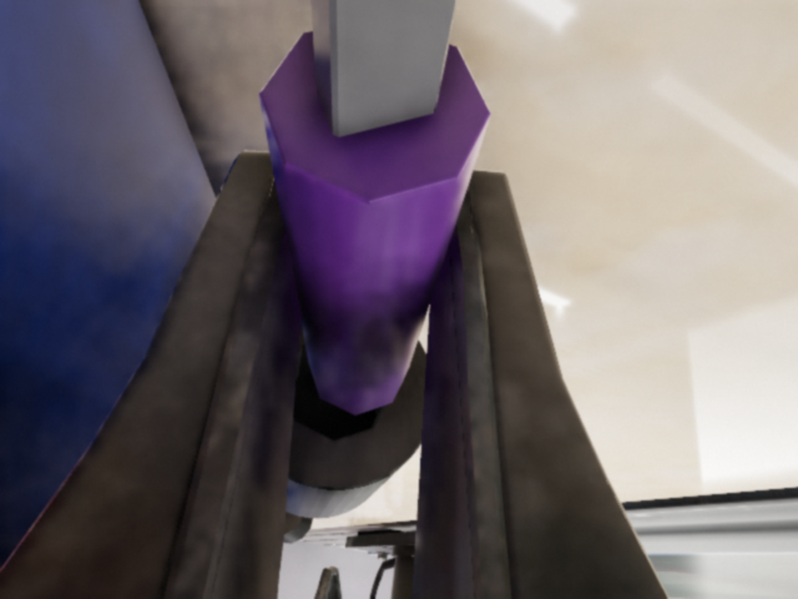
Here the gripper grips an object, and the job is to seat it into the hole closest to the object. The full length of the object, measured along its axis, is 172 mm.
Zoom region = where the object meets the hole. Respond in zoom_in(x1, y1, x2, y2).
zoom_in(170, 170, 530, 530)
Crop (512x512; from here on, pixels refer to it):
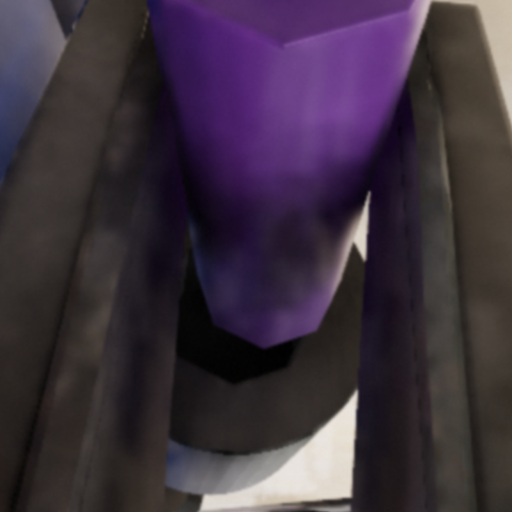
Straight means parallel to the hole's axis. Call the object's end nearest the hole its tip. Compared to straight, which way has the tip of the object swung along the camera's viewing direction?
Away from the camera
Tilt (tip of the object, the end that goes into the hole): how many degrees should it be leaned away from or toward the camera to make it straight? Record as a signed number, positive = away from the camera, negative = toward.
-4°
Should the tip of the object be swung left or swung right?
It should be swung left.
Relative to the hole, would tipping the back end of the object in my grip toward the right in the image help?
Yes
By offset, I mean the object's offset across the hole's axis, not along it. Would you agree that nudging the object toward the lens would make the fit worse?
No
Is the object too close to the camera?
No.
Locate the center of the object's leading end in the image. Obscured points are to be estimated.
(268, 278)
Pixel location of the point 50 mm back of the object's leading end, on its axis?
(285, 22)
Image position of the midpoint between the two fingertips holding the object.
(281, 98)
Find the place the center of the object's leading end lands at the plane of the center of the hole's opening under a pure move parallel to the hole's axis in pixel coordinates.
(263, 291)
